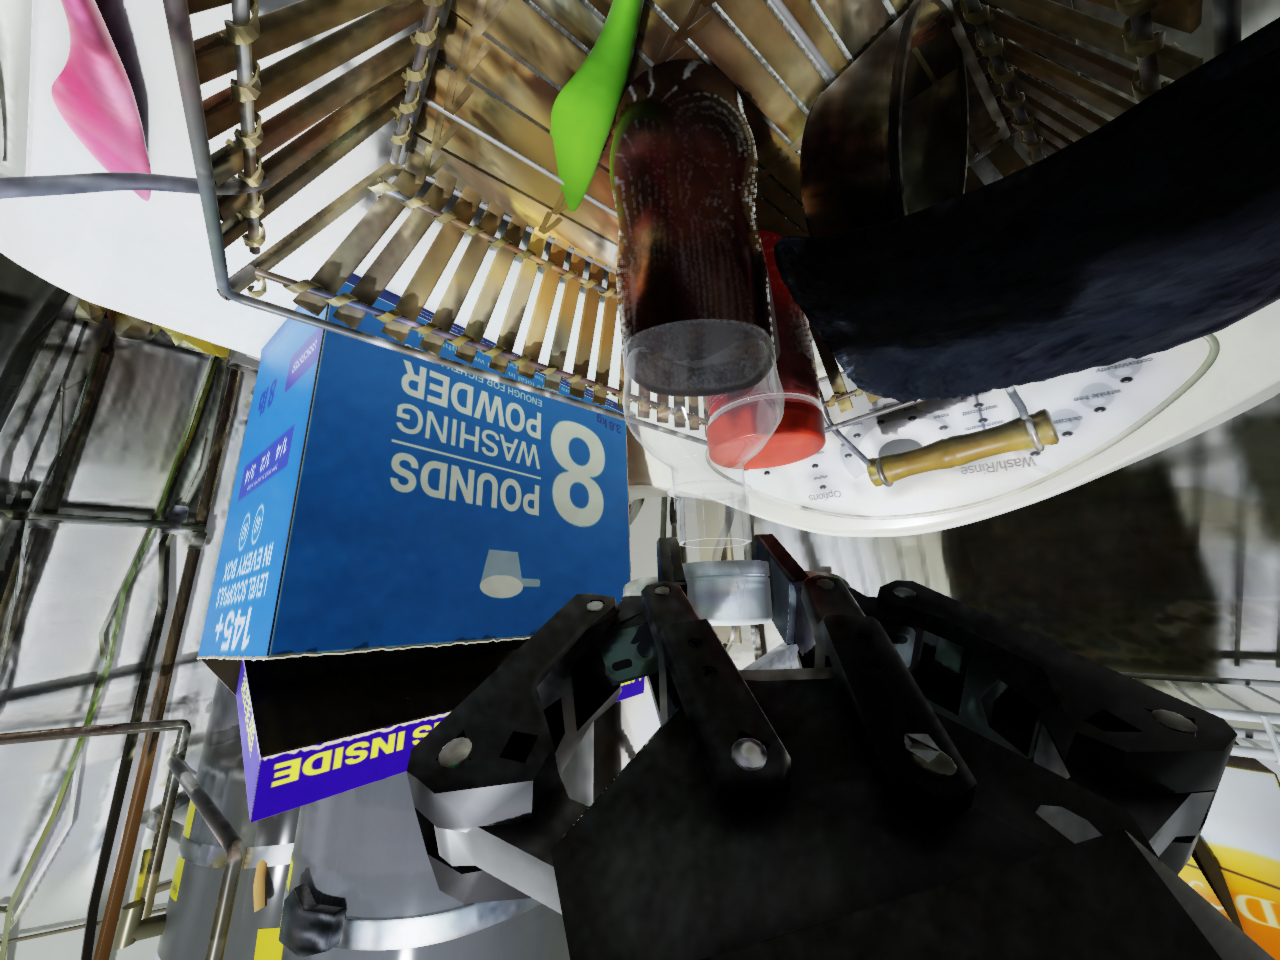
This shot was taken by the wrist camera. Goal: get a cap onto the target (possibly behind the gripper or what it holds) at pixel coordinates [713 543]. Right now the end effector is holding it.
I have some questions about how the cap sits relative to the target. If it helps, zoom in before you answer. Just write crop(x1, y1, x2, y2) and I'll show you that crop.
crop(650, 490, 810, 650)
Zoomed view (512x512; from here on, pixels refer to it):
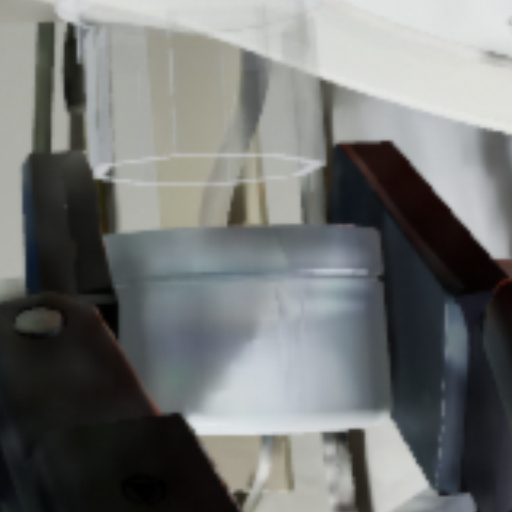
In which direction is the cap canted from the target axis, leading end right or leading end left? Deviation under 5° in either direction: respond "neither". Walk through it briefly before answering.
Leading end at (230, 235)
10 mm back along its center line: (236, 331)
If it were straight, that would be at (236, 331)
The difference has a component of 0.6 px right
At about 9.62 px/mm, that's 0.6 / 9.62 = 0.1 mm
Its back end leans asin(0.1 / 10) = 1° that way, so its leading end points left
=> neither
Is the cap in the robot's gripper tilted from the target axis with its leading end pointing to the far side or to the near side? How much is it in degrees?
near side, 1°
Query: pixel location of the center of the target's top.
(203, 170)
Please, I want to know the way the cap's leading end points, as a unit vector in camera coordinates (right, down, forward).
[-0.02, -0.97, 0.26]
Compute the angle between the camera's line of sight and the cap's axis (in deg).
86°
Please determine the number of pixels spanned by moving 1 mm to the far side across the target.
1.2
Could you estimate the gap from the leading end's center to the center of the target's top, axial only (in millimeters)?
7.6 mm
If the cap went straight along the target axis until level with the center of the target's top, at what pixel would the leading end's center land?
(225, 165)
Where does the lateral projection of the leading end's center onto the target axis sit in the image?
(207, 239)
